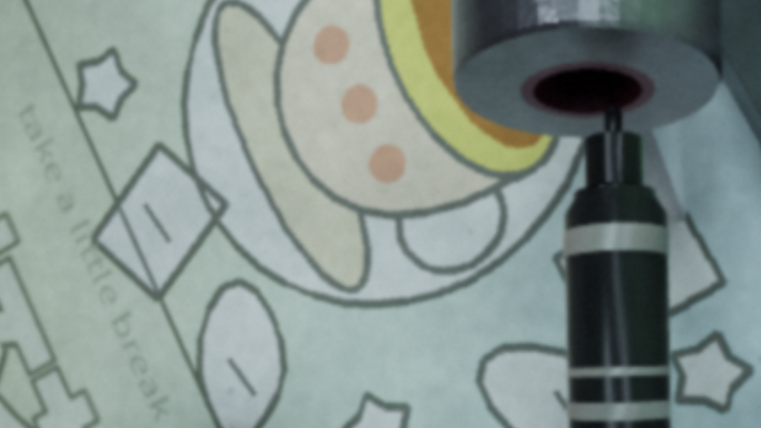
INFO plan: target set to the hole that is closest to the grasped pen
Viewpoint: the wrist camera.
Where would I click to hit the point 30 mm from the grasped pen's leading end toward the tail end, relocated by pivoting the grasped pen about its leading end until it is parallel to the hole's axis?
(617, 357)

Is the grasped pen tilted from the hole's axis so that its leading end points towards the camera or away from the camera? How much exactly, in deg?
towards, 1 degree

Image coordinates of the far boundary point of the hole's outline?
(589, 113)

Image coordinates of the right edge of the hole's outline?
(642, 90)

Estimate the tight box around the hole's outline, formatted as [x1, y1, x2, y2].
[533, 68, 642, 113]

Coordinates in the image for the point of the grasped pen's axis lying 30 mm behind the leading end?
(618, 358)

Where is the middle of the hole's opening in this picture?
(587, 92)

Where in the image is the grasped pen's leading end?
(612, 104)

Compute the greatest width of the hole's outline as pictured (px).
108 px

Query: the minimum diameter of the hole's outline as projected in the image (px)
44 px

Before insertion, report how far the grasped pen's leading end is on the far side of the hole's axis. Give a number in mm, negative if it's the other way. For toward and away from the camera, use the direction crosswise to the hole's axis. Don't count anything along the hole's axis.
-3.0

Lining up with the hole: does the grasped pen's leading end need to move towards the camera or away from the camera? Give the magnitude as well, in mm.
away, 3.0 mm

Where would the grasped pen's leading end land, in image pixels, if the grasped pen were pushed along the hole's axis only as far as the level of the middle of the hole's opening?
(612, 81)

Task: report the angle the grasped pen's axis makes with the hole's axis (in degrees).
1 degree
